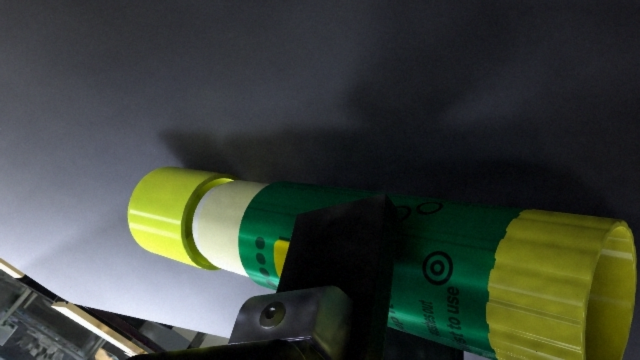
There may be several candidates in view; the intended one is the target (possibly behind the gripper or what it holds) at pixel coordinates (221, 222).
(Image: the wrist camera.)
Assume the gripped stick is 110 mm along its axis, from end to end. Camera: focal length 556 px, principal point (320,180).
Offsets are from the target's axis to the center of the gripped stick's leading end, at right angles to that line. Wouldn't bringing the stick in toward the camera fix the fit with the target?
No
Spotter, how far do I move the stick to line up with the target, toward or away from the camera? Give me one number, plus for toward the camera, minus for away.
-2 mm
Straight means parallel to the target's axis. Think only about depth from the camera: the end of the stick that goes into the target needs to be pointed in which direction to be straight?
Toward the camera
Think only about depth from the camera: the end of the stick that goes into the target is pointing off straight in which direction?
Away from the camera
